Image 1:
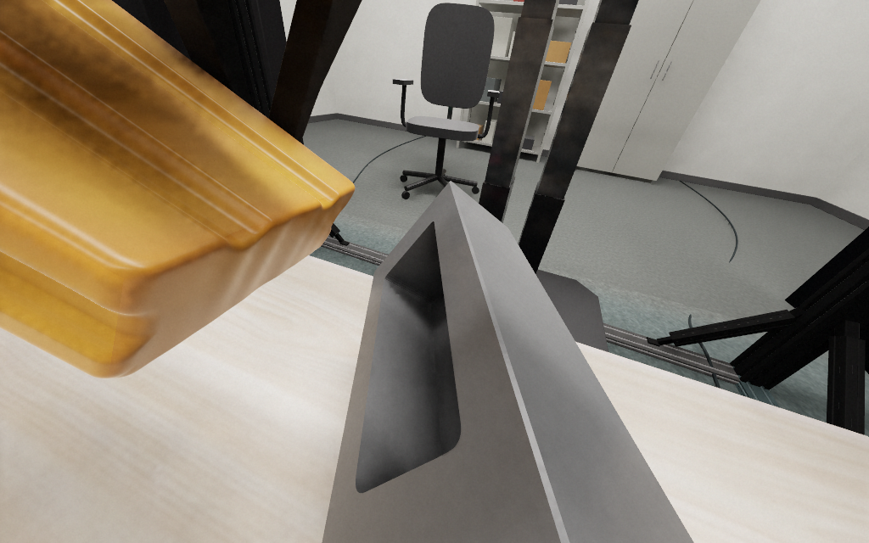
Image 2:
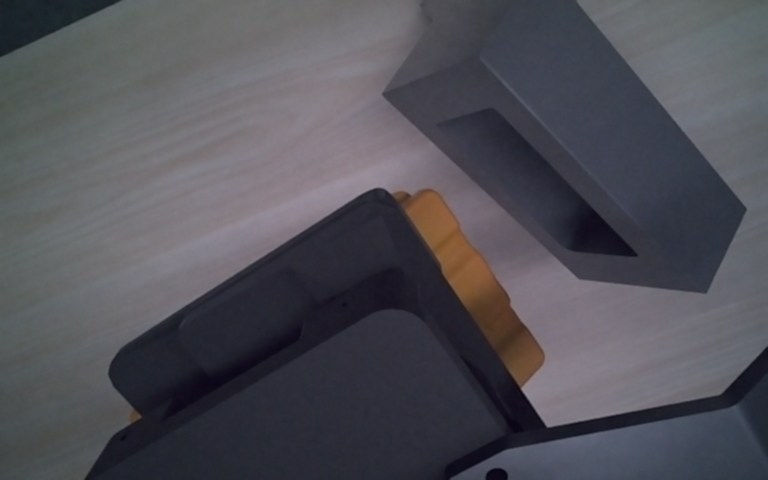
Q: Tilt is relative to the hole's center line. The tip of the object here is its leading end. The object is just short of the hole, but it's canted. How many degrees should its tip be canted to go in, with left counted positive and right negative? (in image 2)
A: +15.0°
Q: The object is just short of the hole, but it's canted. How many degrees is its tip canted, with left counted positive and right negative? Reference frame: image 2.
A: -15.0°
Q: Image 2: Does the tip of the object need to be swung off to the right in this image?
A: No.
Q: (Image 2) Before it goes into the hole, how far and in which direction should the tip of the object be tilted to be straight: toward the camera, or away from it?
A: 5.7° toward the camera
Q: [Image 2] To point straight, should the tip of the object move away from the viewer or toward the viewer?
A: toward
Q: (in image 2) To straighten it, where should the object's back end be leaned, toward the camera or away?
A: It should be leaned away from the camera.
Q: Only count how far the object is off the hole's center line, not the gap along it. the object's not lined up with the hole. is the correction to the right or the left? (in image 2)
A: to the right
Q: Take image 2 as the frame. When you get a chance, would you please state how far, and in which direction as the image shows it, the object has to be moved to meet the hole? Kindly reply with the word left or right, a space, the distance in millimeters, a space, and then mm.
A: right 4.2 mm
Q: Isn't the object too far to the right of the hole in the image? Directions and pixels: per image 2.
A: No
